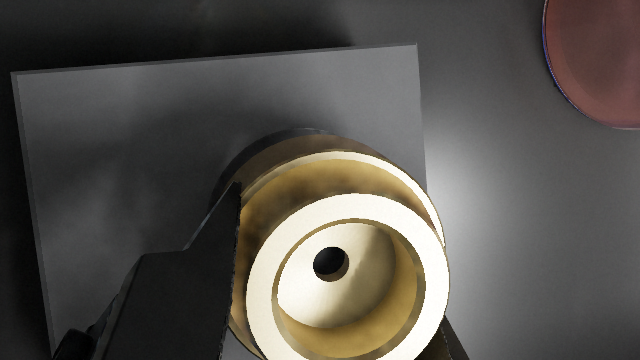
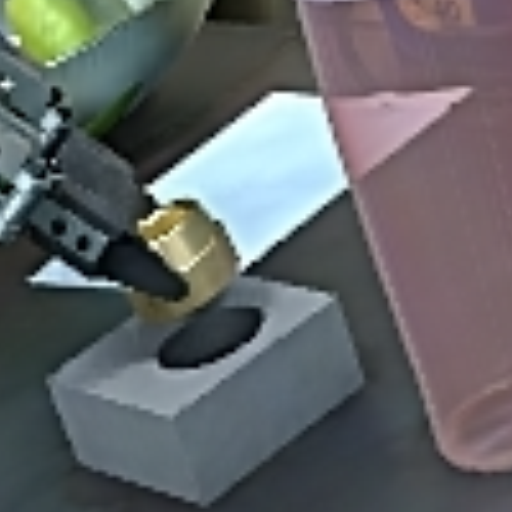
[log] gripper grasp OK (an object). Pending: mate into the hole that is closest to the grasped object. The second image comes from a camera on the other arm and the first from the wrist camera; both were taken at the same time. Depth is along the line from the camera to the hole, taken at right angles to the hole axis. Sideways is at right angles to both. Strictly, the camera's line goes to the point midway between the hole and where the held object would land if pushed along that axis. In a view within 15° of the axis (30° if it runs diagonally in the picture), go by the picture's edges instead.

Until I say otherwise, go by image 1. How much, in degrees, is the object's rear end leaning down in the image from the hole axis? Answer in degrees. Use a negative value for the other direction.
9

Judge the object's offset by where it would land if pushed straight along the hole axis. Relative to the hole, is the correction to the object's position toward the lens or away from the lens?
Away from the lens

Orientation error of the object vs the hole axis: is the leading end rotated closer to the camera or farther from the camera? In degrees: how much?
farther, 1 degree
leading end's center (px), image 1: (315, 239)
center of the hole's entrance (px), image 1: (302, 225)
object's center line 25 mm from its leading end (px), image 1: (347, 289)
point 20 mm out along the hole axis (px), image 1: (332, 242)
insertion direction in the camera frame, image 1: [-0.31, -0.10, 0.95]
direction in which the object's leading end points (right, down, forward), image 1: [-0.20, -0.23, 0.95]
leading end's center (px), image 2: (191, 289)
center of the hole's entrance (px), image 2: (210, 337)
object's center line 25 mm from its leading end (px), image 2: (158, 229)
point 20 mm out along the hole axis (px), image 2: (192, 287)
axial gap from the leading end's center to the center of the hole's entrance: 18 mm
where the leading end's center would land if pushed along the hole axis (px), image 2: (207, 335)
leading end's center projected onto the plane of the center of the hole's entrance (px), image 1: (289, 224)
